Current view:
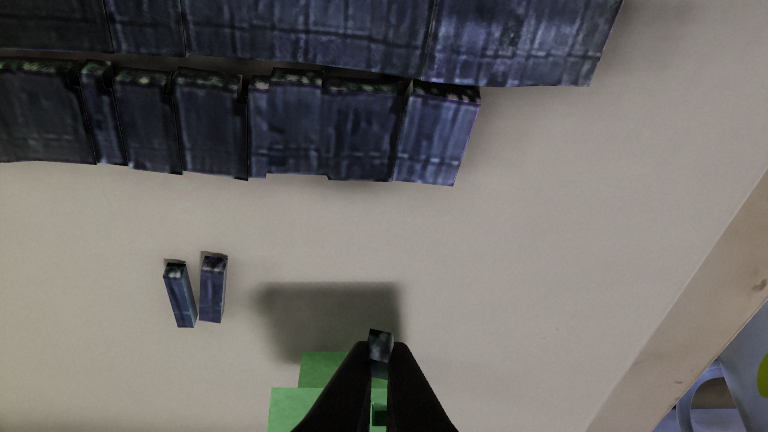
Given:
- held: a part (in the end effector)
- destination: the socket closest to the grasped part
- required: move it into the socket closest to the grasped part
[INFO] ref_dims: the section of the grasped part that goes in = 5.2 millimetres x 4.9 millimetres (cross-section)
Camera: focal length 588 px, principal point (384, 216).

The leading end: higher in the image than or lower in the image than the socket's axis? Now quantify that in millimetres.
4 mm higher
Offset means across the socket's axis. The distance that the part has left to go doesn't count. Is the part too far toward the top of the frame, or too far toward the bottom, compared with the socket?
Too far toward the top
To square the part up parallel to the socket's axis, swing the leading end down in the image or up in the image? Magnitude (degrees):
5° down
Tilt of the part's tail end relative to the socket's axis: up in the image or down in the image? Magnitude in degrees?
5° down
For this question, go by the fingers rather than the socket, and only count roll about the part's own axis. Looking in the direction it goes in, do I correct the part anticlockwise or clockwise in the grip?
anticlockwise
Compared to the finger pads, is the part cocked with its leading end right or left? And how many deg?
4° right
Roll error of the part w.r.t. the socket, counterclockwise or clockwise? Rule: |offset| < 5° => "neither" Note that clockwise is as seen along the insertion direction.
clockwise
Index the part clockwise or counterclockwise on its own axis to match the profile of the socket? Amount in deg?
11° counterclockwise
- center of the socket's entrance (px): (383, 414)
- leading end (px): (380, 366)
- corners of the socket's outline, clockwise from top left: (372, 402), (395, 403), (395, 426), (371, 426)
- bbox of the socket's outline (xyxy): [371, 402, 395, 426]
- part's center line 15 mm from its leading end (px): (374, 352)
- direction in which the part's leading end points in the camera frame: [0.06, 0.39, 0.92]
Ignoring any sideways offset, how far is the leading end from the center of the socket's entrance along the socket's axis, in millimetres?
Can't tell exactly from nearly end-on: probably 29 to 46 mm. A look from the side would settle it.
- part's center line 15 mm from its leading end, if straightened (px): (376, 345)
